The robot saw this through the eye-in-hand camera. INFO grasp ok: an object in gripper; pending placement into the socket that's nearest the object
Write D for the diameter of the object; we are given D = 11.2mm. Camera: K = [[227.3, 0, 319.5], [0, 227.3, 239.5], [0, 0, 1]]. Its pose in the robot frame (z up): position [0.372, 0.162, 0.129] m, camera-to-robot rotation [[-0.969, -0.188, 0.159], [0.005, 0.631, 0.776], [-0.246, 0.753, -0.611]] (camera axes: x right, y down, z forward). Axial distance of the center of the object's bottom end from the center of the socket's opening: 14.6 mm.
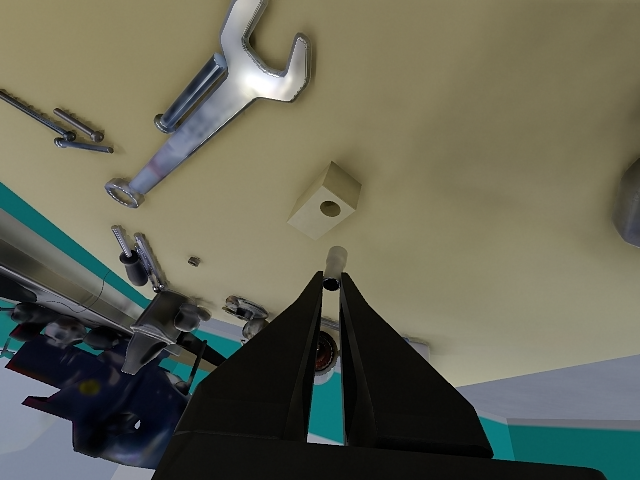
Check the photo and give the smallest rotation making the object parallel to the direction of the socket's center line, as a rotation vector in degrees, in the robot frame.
[-15, 2, 0]

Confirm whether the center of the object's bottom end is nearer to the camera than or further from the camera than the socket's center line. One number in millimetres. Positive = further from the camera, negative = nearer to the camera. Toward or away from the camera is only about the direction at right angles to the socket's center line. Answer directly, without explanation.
17.9

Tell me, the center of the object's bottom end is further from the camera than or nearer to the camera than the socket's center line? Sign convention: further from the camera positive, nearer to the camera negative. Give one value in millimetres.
17.9

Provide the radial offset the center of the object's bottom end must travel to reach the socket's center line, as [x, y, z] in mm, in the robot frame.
[8.5, -19.3, 0.0]

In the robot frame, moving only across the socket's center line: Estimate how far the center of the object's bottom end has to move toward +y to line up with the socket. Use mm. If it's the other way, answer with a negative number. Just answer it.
-19.3

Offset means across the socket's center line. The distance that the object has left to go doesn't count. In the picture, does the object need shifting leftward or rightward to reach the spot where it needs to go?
It needs shifting leftward.

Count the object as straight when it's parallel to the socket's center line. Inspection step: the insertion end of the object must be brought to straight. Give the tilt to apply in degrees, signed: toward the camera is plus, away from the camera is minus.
15°

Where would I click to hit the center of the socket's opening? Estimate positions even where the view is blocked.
(330, 209)

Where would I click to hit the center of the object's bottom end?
(338, 253)

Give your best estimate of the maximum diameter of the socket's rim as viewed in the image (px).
21

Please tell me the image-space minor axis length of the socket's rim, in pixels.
15

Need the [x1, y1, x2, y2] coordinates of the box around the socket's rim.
[319, 200, 340, 216]

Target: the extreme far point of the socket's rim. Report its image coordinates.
(328, 216)

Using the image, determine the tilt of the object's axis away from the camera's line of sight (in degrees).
39

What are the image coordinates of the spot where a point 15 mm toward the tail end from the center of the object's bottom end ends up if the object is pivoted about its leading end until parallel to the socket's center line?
(332, 275)

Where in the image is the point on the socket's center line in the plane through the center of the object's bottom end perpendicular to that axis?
(324, 228)

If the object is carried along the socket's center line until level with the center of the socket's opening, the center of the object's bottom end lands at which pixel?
(342, 234)
